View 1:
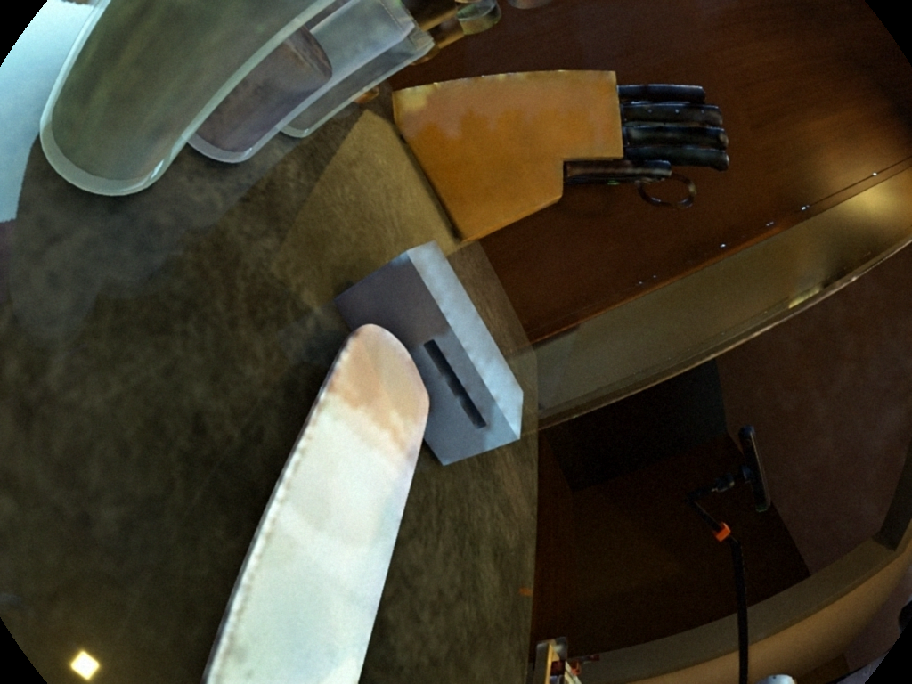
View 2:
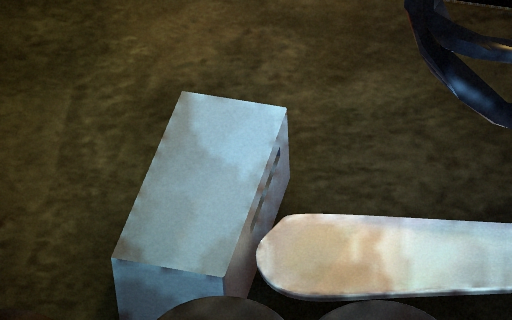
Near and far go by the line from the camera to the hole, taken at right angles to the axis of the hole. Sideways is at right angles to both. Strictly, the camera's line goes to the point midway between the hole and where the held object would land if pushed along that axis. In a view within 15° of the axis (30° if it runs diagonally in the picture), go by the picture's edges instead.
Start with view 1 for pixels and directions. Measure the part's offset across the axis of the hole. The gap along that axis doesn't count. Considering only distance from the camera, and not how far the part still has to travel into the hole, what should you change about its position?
Move it farther from the camera
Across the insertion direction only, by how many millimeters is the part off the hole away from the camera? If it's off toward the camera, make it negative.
-2 mm
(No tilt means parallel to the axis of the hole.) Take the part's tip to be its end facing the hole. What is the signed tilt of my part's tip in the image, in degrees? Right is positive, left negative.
-9°
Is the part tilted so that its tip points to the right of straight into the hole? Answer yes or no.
no
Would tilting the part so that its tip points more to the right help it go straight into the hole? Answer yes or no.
yes
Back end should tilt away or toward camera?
toward
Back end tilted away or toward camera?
away
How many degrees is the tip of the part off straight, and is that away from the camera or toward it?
2°, toward the camera
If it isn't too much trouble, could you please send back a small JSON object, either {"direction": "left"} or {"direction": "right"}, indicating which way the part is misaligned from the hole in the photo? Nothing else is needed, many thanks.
{"direction": "left"}
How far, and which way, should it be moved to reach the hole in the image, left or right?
24 mm right
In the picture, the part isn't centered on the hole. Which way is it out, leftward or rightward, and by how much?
Leftward, 24 mm
